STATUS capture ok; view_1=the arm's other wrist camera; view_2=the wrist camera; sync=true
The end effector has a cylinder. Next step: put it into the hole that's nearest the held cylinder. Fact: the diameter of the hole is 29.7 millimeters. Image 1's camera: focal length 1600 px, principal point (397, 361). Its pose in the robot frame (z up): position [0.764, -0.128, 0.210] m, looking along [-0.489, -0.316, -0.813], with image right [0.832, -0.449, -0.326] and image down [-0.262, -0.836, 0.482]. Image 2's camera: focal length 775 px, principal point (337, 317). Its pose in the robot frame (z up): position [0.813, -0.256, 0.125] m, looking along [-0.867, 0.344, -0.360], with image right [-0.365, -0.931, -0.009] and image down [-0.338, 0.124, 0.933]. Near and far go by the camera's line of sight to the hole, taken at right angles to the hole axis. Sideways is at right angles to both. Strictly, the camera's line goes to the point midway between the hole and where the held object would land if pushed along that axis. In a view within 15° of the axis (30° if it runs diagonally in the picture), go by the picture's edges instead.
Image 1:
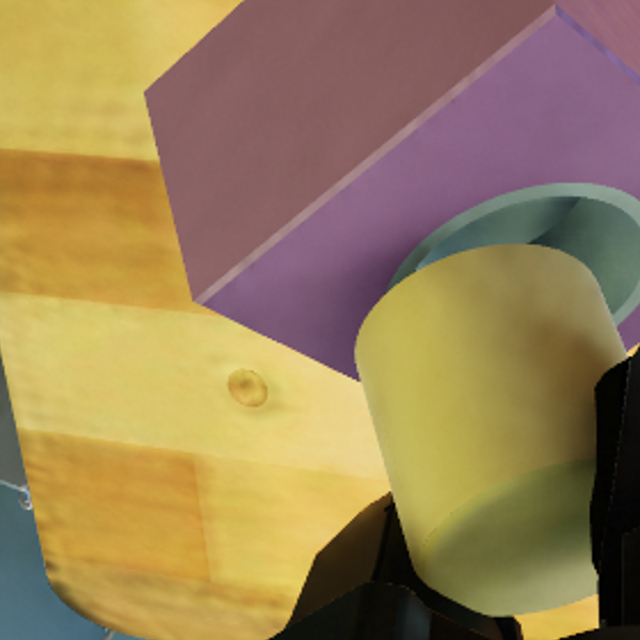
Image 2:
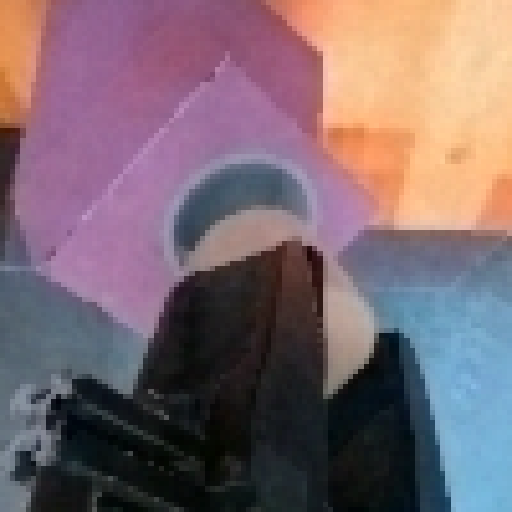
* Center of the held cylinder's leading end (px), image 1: (479, 331)
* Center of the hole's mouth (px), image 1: (524, 287)
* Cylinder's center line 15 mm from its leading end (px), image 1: (515, 437)
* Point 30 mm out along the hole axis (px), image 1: (609, 501)
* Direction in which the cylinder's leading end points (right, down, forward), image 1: [-0.23, -0.77, 0.60]
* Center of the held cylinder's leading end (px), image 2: (253, 269)
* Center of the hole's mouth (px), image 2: (244, 229)
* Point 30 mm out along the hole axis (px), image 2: (300, 307)
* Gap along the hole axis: 5.0 mm
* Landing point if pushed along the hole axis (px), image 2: (245, 258)
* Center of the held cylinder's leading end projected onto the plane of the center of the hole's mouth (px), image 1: (466, 298)
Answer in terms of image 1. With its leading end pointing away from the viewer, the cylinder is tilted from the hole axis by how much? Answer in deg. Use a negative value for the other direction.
1
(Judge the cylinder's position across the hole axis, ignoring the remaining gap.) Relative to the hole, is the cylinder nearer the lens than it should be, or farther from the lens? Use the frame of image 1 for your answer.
Nearer
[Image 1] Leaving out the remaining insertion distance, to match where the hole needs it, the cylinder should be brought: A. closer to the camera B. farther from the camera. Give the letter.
B
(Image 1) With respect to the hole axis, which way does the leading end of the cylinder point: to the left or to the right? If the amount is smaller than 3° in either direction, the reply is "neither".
neither
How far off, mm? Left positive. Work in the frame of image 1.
6.6 mm
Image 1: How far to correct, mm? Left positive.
-6.6 mm
